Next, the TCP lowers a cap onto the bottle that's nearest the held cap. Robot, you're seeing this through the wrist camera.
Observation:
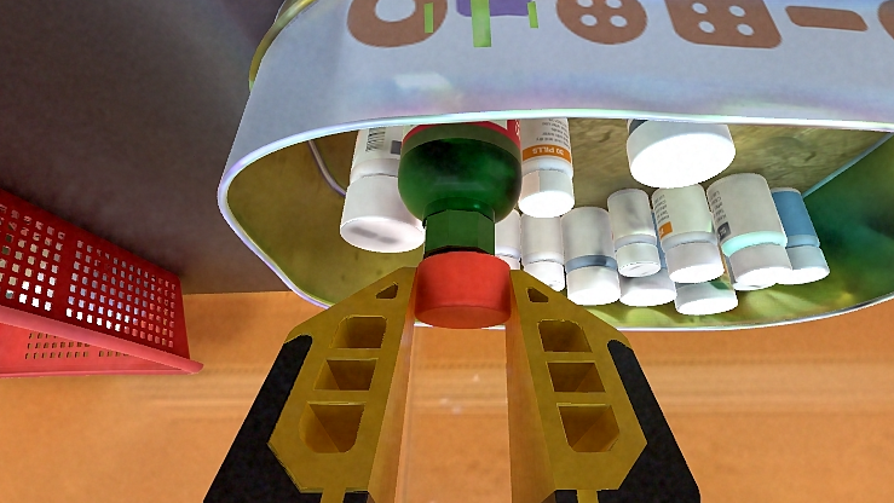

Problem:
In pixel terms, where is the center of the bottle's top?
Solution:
[458, 259]
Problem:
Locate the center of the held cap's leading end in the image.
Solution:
[464, 268]
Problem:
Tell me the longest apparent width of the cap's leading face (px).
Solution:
93 px
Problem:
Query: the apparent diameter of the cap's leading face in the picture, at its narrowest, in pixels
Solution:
33 px
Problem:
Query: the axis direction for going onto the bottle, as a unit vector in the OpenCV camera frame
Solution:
[0.00, -0.85, 0.52]
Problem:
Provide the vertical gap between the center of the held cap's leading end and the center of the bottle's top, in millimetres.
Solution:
2.6 mm
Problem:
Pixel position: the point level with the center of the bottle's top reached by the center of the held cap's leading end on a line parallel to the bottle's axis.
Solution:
[464, 259]
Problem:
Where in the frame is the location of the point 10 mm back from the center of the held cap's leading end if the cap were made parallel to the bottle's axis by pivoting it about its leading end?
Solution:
[463, 302]
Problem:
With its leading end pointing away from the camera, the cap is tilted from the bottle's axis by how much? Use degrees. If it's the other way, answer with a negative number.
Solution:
0
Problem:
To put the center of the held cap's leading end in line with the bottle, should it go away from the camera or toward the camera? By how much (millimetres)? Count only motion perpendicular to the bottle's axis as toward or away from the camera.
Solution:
Toward, 0.1 mm
